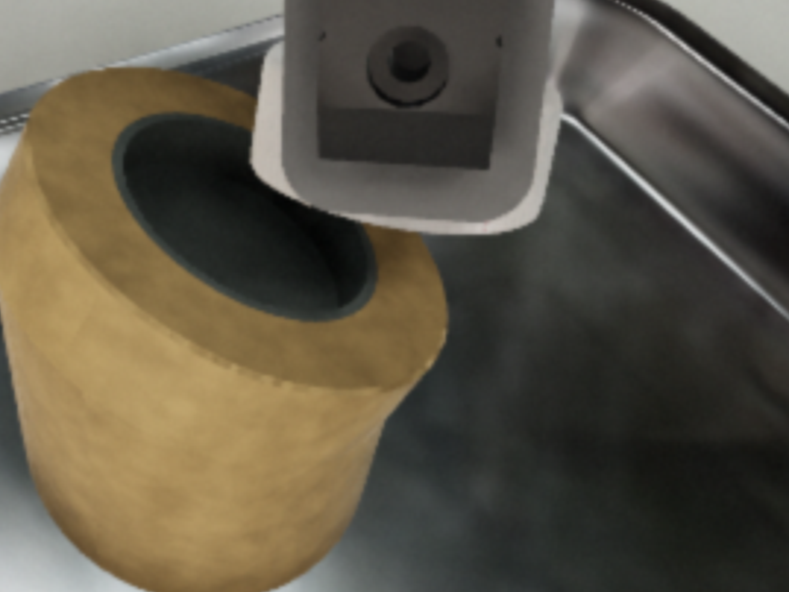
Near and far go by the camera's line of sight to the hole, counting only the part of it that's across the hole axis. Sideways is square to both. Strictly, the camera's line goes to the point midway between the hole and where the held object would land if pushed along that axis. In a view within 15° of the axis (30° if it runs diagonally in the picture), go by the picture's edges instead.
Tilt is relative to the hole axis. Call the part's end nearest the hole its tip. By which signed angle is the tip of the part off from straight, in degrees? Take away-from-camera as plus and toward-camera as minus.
-8°
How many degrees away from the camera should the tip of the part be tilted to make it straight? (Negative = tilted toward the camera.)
8°
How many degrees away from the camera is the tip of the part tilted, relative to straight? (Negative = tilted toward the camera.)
-8°
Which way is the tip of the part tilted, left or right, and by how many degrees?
Right, 24 degrees
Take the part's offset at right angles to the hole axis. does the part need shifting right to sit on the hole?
no
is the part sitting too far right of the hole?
yes
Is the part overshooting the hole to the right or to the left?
right
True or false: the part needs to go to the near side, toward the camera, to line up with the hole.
False
